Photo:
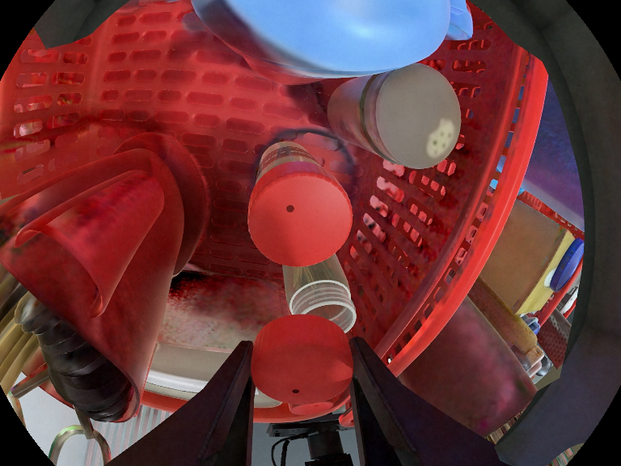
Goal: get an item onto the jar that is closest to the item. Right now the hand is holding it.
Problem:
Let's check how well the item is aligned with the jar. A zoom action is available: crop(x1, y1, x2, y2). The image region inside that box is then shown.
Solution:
crop(180, 230, 380, 430)
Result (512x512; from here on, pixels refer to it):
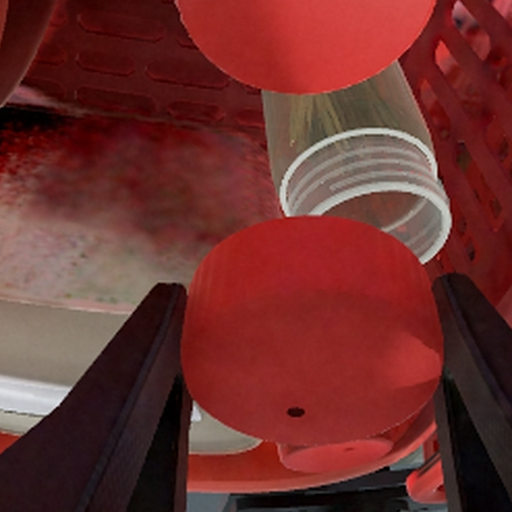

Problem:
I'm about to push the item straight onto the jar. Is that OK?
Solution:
Not yet. Swing the item's rear end 4° right and 14° away from the camera, pivoting on its leading end. Move the item 14.8 mm right and 12.2 mm away from the camera. Then push it straight on.
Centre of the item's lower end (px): [310, 309]
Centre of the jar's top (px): [374, 241]
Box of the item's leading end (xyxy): [187, 214, 432, 382]
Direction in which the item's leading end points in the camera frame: [-0.05, -0.28, 0.96]

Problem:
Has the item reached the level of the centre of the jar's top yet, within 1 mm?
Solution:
No
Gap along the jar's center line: 21.7 mm
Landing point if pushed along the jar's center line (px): [296, 220]
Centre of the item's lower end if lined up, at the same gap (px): [397, 324]
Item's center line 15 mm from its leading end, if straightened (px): [323, 383]
